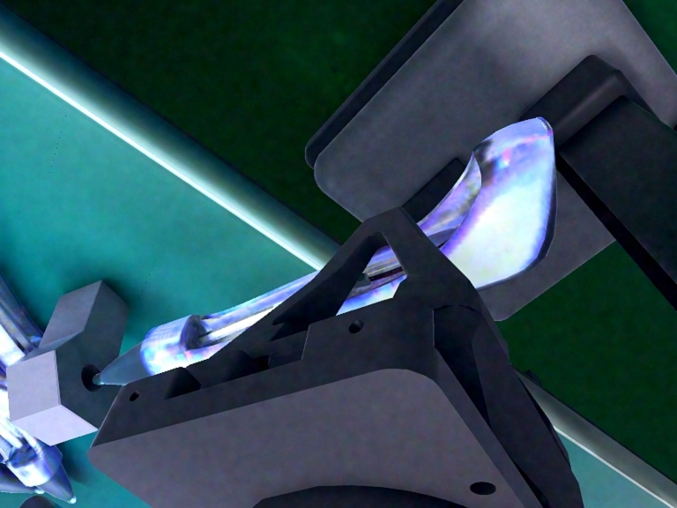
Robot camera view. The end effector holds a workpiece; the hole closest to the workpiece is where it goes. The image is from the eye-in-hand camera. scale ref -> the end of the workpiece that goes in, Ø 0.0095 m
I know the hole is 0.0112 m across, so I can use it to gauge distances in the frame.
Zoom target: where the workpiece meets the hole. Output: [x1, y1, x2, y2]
[60, 310, 180, 430]
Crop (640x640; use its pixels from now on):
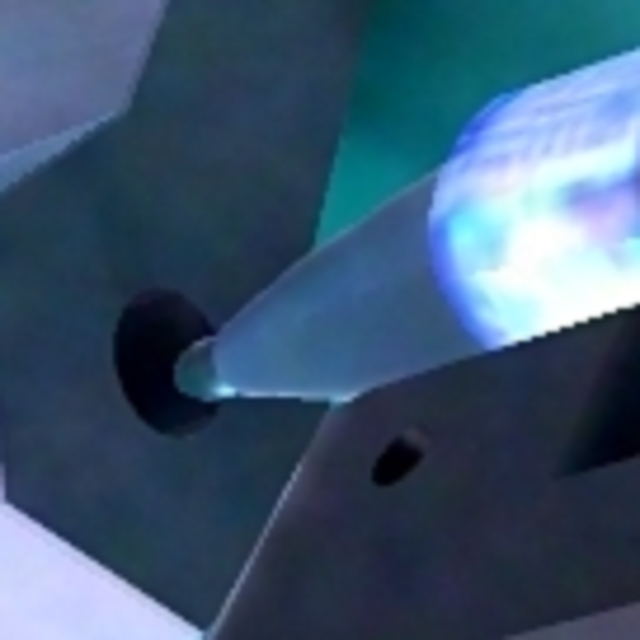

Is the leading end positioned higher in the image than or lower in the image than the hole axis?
lower

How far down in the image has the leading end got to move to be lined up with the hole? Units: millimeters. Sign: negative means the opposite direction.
-1.5

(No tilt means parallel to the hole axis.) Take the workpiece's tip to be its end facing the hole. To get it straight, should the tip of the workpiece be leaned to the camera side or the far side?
Lean it 8° to the camera side.

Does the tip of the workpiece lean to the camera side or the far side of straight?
It leans to the far side, by 8°.
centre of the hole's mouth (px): x=170, y=362
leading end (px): x=188, y=377
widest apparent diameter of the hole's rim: 153 px
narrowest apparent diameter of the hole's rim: 106 px
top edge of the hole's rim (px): x=147, y=288
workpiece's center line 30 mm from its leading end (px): x=499, y=257
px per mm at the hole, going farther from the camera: 9.5

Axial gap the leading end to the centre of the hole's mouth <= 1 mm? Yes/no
yes
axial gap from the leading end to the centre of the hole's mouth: 1.0 mm
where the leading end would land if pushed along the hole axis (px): x=177, y=381
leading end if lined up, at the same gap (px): x=181, y=358
